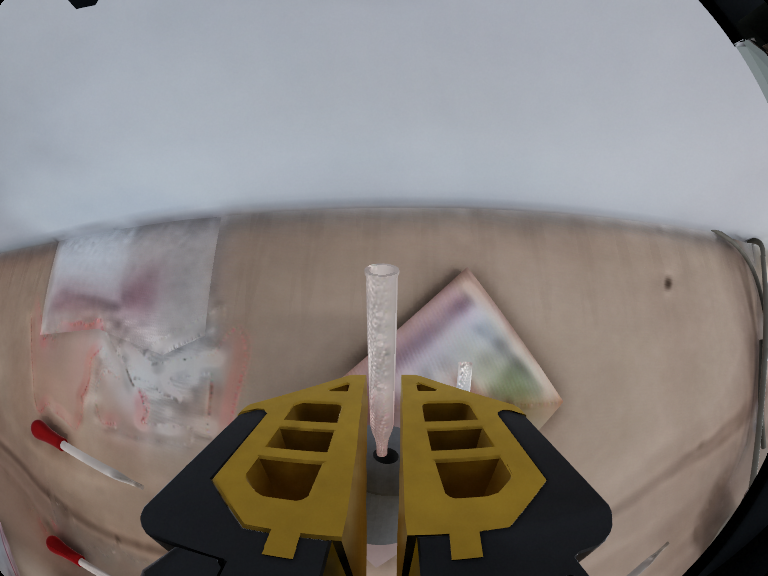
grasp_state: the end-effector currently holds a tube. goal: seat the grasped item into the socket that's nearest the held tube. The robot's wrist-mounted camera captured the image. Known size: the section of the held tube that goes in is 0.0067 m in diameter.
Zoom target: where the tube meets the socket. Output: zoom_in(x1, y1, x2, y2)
zoom_in(310, 350, 450, 490)
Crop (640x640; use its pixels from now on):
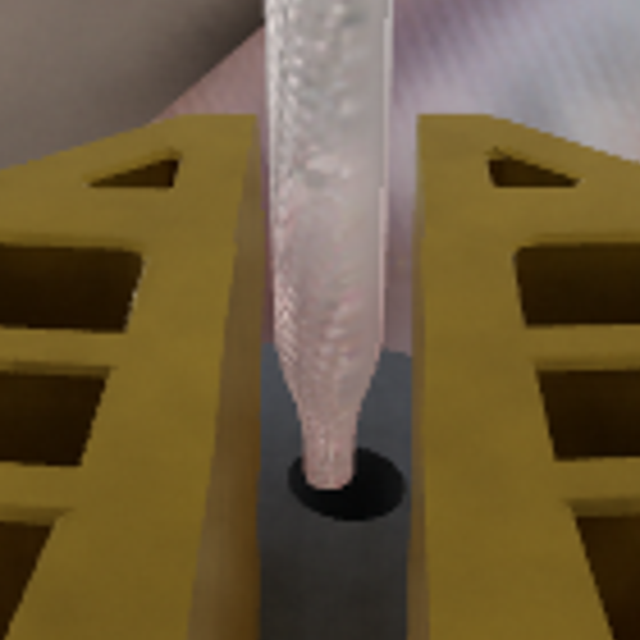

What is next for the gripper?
Tilt the tube's rear end 5 degrees right and 14 degrees to the far side, pivoting on its leading end. Shift the tube 1.4 mm right and 1.8 mm to the far side. Then push it straight in.

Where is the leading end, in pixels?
(328, 470)

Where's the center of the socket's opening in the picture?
(346, 482)

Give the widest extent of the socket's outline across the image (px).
120

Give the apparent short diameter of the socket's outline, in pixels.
75

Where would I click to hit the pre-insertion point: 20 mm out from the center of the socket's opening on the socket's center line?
(384, 256)

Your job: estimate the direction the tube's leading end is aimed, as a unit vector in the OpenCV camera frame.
[0.00, 0.90, 0.43]

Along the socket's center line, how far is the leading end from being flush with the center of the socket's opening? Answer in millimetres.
2.4 mm

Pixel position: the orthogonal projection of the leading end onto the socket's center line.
(351, 457)

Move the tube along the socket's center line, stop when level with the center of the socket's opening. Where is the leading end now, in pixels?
(324, 495)
